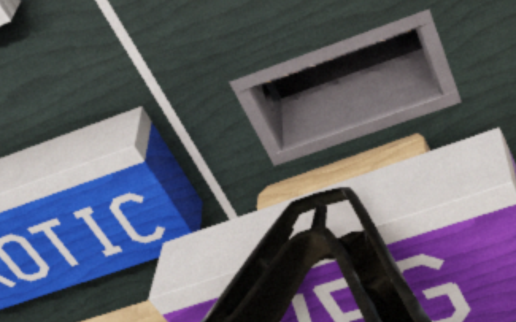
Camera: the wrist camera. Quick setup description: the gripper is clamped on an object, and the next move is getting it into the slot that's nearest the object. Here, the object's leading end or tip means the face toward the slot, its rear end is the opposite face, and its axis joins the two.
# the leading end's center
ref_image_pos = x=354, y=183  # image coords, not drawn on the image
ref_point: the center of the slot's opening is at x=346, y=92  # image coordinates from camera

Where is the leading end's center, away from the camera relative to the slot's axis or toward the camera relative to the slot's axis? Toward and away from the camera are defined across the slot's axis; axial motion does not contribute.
away
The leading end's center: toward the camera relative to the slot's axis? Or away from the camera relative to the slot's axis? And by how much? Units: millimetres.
10.6 mm away
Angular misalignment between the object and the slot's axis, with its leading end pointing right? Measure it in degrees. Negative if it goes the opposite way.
6
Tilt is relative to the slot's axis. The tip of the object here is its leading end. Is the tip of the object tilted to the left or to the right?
The tip is tilted to the right.
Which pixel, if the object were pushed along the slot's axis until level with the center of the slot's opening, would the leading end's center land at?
x=345, y=127
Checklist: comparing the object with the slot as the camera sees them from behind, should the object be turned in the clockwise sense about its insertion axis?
Yes
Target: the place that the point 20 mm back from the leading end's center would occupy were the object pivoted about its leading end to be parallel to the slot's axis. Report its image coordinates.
x=364, y=245
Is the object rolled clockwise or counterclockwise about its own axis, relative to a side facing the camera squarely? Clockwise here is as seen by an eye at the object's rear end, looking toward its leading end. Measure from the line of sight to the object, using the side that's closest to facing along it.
counterclockwise
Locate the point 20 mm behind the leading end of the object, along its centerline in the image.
x=354, y=245
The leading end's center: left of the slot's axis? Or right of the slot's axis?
left
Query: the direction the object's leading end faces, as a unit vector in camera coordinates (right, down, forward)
[0.06, -0.58, 0.81]
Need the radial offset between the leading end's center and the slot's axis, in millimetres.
10.7
